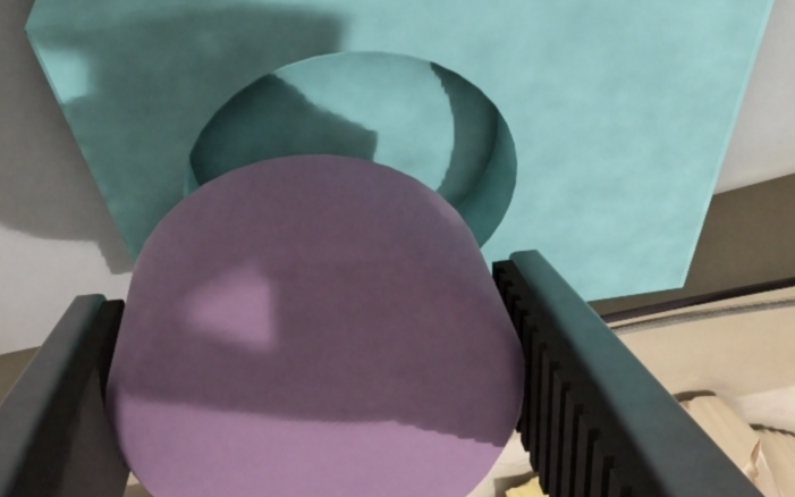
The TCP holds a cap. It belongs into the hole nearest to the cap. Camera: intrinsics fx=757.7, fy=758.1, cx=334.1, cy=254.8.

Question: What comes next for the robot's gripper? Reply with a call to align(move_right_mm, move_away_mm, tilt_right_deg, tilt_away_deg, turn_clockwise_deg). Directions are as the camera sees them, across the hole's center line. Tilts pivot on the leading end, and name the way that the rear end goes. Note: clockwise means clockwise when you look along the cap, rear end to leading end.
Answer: align(8.9, -4.9, -1, 12, 0)
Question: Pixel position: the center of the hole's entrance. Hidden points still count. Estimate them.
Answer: (352,198)
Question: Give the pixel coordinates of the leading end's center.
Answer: (310,307)
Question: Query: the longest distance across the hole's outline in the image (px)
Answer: 335 px
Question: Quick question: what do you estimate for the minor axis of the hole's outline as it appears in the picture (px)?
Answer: 251 px
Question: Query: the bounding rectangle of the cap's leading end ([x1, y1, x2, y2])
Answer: [131, 150, 483, 428]
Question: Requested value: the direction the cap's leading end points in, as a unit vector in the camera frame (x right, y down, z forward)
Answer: [-0.08, -0.56, 0.82]
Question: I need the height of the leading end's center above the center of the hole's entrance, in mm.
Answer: 19.1 mm
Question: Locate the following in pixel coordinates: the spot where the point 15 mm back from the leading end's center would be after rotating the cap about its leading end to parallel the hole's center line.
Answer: (317,386)
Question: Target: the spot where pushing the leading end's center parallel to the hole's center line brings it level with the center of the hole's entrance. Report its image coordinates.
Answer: (303,224)
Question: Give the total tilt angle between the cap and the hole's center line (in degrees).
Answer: 12 degrees
